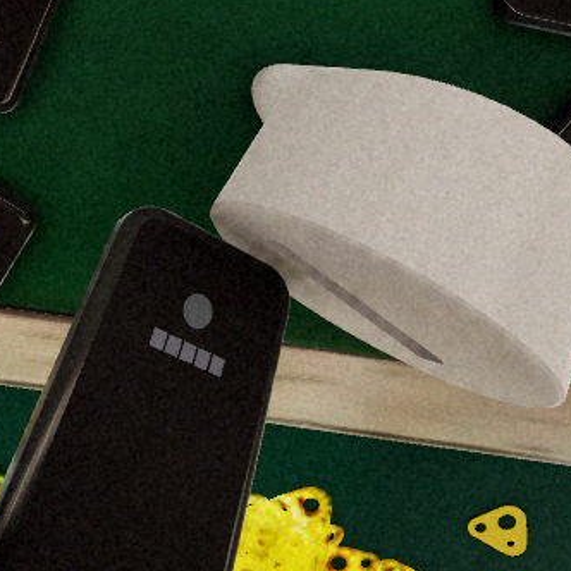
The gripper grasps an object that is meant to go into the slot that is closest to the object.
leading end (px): (214, 238)
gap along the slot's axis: 0.5 cm
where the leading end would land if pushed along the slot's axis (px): (224, 222)
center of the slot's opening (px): (352, 301)
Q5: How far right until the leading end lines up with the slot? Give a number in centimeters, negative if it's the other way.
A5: 3.4
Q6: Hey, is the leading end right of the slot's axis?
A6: no
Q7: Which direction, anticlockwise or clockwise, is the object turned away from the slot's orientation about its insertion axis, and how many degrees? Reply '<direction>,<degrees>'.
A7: clockwise,6
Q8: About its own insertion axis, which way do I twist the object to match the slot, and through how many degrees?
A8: Counterclockwise, through 6 degrees.
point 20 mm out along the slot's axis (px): (312, 383)
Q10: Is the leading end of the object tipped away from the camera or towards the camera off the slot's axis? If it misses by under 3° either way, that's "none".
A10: away
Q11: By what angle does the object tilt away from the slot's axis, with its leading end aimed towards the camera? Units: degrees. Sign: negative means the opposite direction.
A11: -7
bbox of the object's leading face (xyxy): [143, 201, 282, 272]
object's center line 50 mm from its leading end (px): (140, 474)
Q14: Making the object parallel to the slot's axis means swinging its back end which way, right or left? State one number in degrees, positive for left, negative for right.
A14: 14
